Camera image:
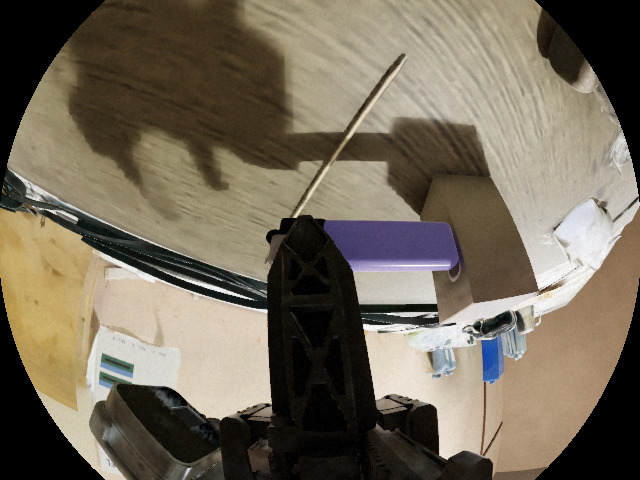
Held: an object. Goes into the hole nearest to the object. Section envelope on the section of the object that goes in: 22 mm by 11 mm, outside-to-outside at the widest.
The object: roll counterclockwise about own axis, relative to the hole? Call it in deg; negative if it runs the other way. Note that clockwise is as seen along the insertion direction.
-3
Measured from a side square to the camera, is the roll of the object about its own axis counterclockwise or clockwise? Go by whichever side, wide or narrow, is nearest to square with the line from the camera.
counterclockwise
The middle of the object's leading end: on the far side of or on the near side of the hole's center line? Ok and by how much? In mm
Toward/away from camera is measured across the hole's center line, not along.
5.5 mm to the near side
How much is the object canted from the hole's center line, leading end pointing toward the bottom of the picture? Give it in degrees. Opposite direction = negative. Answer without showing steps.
+2
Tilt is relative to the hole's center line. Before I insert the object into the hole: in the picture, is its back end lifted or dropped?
Lifted
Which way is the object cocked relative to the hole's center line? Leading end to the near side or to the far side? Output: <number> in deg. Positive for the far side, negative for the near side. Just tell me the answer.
+3
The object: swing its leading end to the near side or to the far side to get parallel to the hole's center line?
near side
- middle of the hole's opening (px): (450, 254)
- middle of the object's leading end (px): (452, 245)
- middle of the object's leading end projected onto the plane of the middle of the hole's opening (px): (455, 245)
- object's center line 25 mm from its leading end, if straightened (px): (401, 247)
